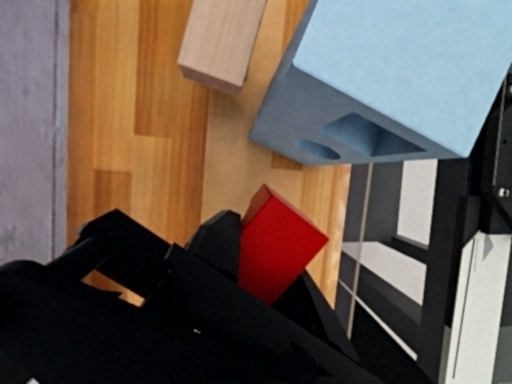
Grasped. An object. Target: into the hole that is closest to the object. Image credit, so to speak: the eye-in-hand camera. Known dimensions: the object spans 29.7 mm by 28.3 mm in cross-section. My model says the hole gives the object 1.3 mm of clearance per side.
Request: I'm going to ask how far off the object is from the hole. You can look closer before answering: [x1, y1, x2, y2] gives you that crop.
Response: [210, 30, 490, 310]
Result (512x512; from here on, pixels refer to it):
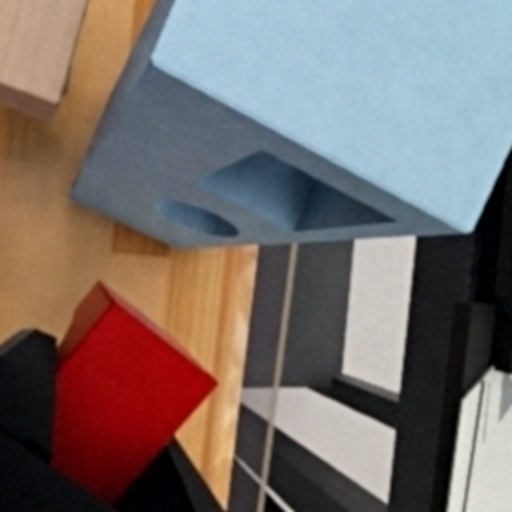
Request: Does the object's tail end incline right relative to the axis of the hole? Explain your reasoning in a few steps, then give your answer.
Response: Leading end at (152,325)
30 mm back along its center line: (75,416)
If it were straight, that would be at (104,437)
The difference has a component of 35.1 px left
At about 4.08 px/mm, that's 35.1 / 4.08 = 8.6 mm
Its tail end leans asin(8.6 / 30) = 17° that way, so its leading end points right
Final answer: No
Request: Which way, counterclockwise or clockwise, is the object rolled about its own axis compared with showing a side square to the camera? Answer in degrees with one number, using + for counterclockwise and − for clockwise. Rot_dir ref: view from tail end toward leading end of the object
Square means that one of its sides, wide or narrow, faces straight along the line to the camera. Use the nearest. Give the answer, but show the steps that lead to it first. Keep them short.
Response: Across its leading end, its midline runs from (105,287) to (197,360)
Square to the camera, that would run from (105,286) to (202,366)
So it's rolled about 21° clockwise
Final answer: -21
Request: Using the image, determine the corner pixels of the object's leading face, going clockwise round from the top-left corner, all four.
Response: (98,278), (179,342), (221,384), (115,300)
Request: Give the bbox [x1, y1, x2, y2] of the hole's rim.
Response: [191, 149, 399, 232]
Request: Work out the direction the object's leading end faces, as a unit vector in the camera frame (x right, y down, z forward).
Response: [0.63, -0.77, -0.11]
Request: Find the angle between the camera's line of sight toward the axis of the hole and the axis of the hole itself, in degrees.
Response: 70°
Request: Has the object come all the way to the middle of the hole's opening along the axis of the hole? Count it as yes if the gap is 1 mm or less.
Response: No
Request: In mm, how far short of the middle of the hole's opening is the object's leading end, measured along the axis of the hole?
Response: 38.0 mm
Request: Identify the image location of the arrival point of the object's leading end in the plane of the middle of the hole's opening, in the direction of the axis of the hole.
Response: (215,178)
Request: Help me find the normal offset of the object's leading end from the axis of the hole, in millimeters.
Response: 15.2 mm
